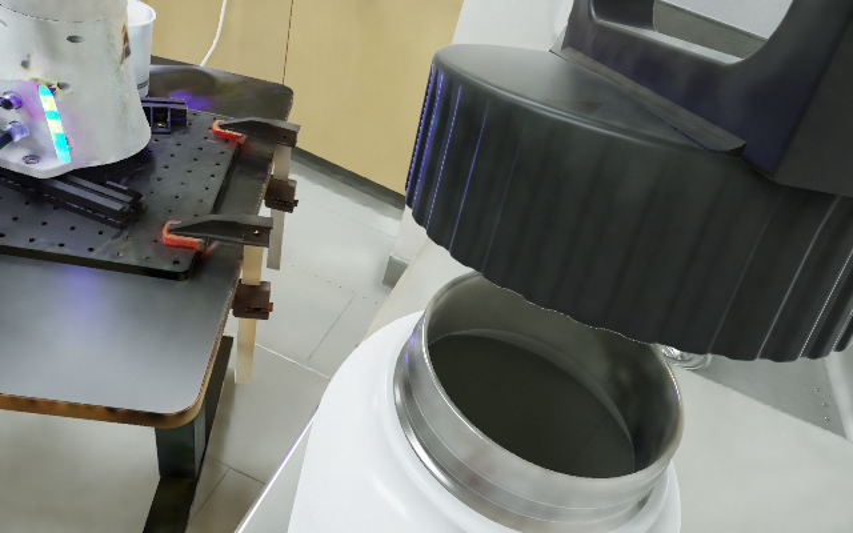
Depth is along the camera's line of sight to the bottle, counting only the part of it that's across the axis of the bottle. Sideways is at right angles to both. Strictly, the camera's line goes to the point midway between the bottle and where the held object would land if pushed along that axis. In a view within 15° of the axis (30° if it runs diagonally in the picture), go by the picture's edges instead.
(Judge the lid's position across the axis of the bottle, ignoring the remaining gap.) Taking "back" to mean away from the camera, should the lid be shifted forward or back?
back
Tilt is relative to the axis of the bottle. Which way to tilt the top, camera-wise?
Toward the camera.
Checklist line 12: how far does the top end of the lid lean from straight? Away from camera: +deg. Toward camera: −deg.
10°
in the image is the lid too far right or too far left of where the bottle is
too far left
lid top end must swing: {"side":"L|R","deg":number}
{"side":"R","deg":9}
